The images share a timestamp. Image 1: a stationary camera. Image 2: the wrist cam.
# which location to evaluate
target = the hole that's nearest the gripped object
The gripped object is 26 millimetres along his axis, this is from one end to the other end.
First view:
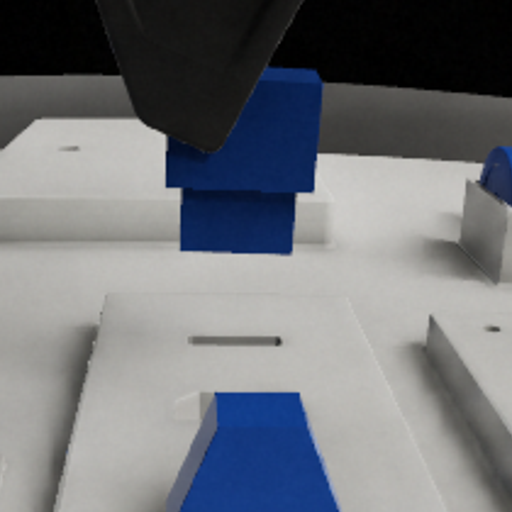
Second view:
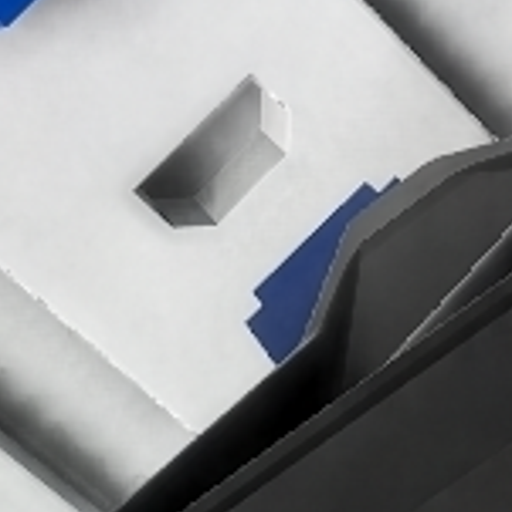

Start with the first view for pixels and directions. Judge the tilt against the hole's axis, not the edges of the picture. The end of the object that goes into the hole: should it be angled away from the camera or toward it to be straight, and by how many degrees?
Toward the camera, 4.3°
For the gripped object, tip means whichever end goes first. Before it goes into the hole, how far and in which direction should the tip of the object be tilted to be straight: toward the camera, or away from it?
4.3° toward the camera
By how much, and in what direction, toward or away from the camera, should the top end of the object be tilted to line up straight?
4.3° away from the camera
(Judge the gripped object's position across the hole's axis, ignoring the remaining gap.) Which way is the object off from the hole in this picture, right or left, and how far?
Left, 1.1 mm
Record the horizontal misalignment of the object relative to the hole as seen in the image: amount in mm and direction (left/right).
1.1 mm left
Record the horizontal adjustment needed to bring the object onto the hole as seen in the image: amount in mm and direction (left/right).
1.1 mm right
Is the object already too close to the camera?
No
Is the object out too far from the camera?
Yes
